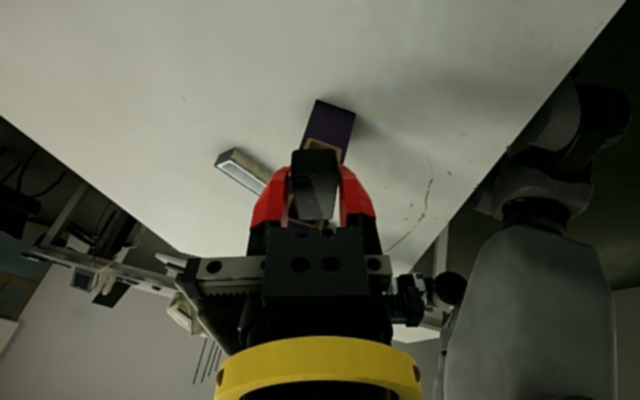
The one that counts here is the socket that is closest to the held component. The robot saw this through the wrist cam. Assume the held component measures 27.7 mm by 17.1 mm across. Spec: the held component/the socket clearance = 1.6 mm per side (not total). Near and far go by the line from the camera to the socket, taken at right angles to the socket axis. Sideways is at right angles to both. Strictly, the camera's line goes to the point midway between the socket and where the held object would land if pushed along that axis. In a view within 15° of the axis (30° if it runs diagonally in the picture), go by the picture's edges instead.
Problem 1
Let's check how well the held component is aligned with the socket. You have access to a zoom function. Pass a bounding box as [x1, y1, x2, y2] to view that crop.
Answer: [210, 120, 370, 280]
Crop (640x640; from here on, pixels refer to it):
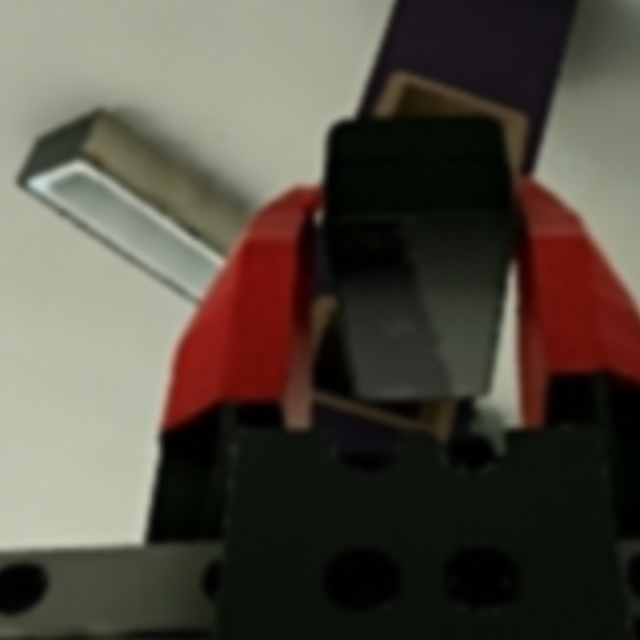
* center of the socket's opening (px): (379, 365)
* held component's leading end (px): (421, 362)
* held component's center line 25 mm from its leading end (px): (420, 320)
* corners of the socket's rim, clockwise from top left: (326, 304), (456, 347), (434, 427), (299, 384)
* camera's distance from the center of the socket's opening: 28.1 cm
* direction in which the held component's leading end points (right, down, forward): [-0.01, 0.34, 0.94]
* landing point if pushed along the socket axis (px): (401, 398)

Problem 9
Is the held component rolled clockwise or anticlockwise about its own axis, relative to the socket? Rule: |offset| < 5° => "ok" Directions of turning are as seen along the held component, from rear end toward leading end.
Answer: anticlockwise

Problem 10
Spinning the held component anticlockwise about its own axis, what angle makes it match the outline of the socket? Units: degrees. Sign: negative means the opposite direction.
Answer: -17

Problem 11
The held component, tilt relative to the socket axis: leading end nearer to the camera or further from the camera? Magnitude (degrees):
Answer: 9° further

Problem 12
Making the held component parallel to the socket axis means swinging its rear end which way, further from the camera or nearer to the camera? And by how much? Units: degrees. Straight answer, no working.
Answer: 9° further

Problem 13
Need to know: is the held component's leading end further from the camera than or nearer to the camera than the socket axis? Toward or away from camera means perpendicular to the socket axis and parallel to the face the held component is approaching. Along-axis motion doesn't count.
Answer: nearer

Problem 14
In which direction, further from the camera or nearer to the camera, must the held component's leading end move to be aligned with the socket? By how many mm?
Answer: 5 mm further

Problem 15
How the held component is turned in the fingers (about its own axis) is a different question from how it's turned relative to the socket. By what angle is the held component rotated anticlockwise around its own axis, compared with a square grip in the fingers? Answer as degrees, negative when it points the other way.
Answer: 1

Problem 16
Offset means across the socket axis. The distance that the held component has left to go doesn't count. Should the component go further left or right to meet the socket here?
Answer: left
